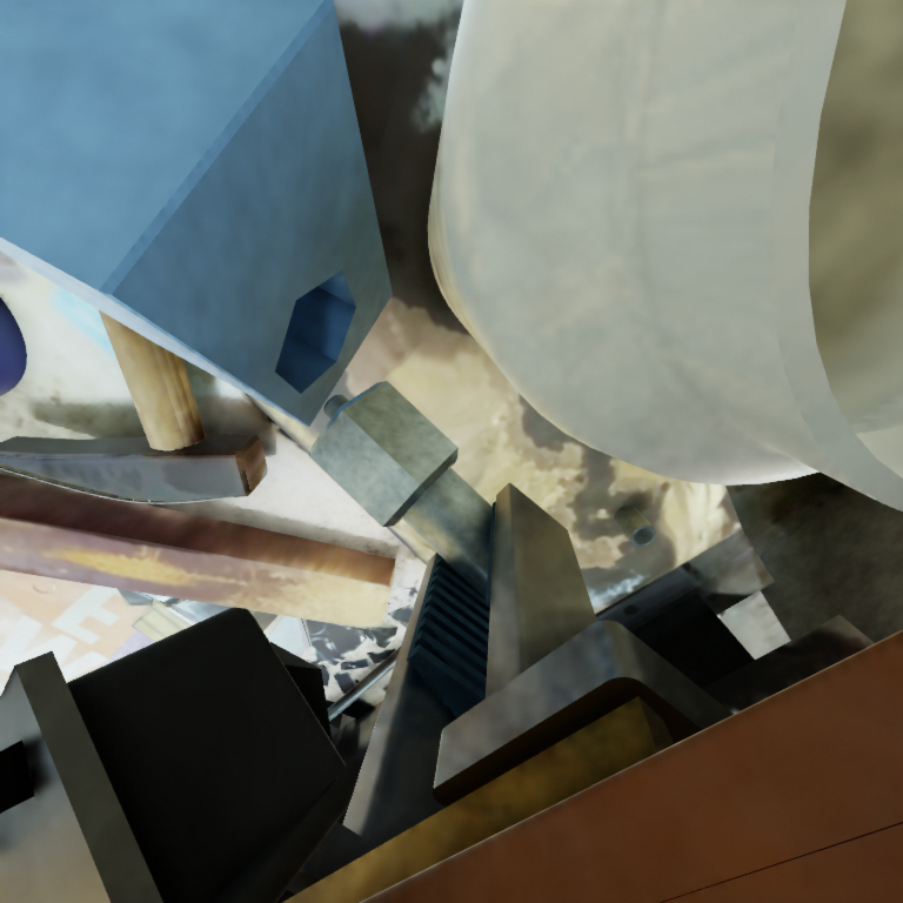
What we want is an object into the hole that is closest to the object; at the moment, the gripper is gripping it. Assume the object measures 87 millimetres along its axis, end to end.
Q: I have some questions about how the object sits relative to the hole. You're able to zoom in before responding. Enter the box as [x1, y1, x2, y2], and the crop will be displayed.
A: [170, 160, 560, 550]
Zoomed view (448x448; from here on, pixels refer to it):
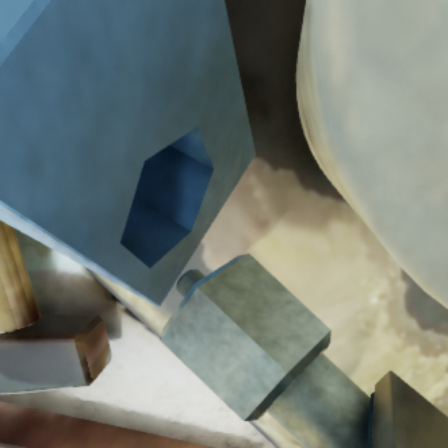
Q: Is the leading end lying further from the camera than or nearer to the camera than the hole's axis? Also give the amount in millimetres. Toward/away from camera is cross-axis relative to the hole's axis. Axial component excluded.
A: further, 10.6 mm
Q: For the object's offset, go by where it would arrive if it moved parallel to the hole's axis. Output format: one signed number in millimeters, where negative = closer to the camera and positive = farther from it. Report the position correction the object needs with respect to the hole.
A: -10.6
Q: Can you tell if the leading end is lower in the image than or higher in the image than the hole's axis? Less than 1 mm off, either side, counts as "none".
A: lower
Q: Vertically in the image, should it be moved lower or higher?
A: Higher
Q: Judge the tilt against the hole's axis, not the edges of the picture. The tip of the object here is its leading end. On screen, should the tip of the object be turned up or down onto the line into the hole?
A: down
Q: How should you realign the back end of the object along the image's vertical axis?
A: Tilt it up
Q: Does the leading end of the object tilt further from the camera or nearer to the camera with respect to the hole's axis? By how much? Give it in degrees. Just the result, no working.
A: further, 1.2°
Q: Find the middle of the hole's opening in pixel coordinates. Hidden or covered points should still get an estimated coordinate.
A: [172, 202]
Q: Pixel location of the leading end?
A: [185, 277]
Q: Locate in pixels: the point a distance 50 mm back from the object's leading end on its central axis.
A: [322, 408]
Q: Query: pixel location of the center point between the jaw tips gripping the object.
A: [373, 445]
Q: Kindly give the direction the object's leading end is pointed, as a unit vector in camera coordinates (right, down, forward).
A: [-0.73, -0.68, 0.05]
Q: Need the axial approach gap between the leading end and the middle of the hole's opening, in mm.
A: 7.5 mm
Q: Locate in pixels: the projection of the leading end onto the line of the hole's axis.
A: [199, 216]
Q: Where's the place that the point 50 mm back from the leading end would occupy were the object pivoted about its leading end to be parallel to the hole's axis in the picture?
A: [351, 368]
